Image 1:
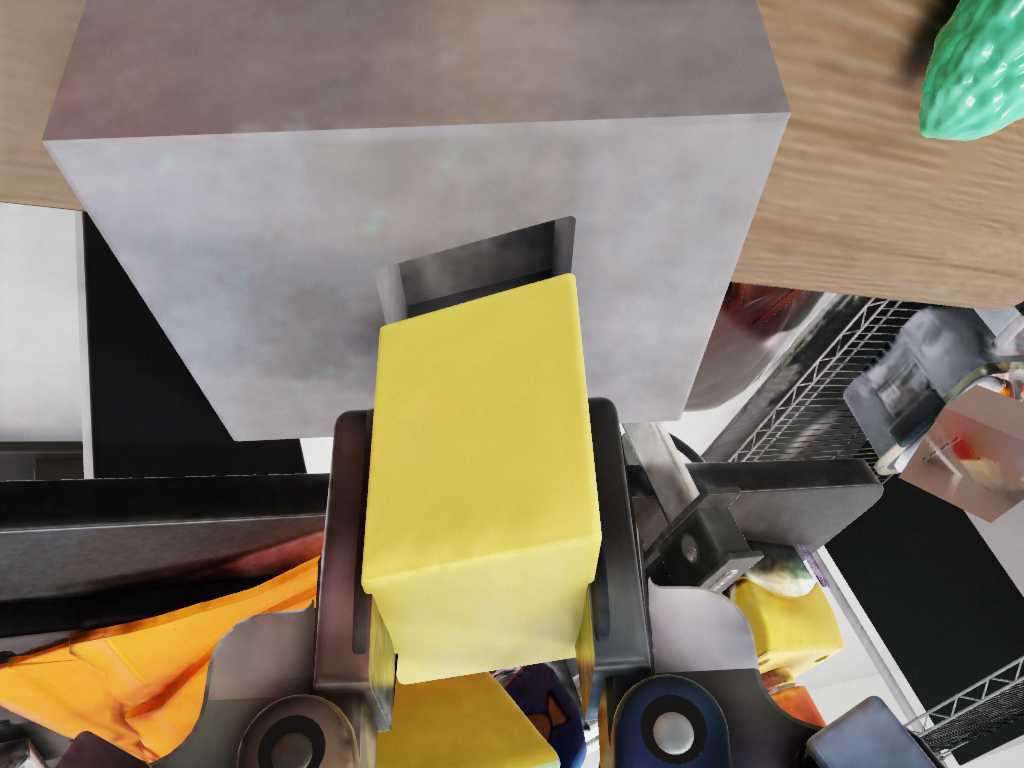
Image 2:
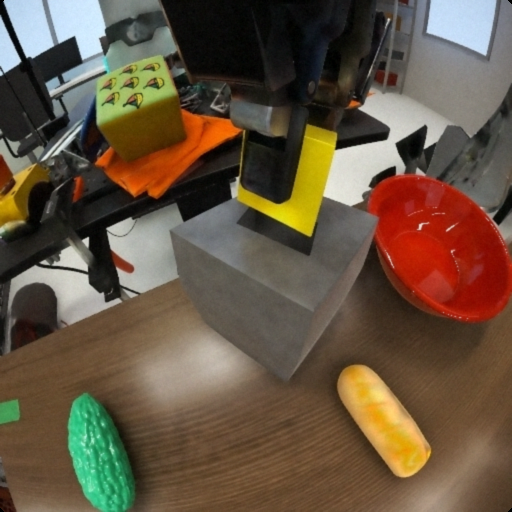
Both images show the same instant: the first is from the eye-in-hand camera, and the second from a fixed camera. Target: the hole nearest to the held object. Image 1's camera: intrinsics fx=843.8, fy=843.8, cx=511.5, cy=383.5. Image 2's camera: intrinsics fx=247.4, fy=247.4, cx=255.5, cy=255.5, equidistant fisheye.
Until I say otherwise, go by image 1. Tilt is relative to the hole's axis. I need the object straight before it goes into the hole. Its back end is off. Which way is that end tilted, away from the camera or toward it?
Toward the camera.
